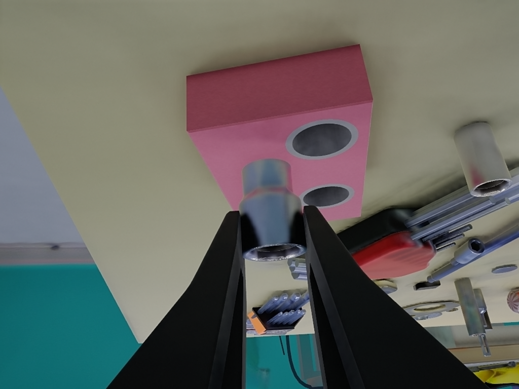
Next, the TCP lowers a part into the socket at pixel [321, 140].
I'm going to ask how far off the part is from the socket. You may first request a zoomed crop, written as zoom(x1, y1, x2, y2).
zoom(110, 90, 380, 360)
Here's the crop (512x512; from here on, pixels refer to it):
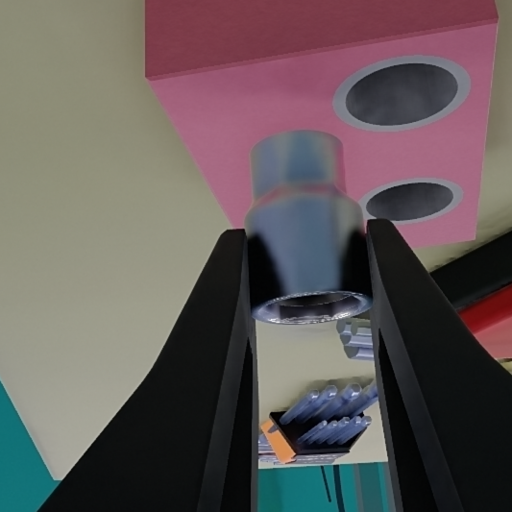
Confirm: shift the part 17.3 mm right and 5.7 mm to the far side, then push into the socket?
Not yet. Tilt the part's rear end 4 degrees to the near side, pivoting on its leading end. Then make that move, and slide it straight in.
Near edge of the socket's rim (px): (400, 64)
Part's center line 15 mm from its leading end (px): (305, 244)
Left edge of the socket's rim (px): (345, 104)
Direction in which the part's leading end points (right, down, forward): [-0.09, -0.92, 0.38]
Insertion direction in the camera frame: [-0.08, -0.90, 0.44]
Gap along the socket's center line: 10.4 mm
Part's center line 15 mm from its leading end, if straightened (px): (305, 241)
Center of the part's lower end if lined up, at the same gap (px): (410, 152)
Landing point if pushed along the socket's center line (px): (290, 92)
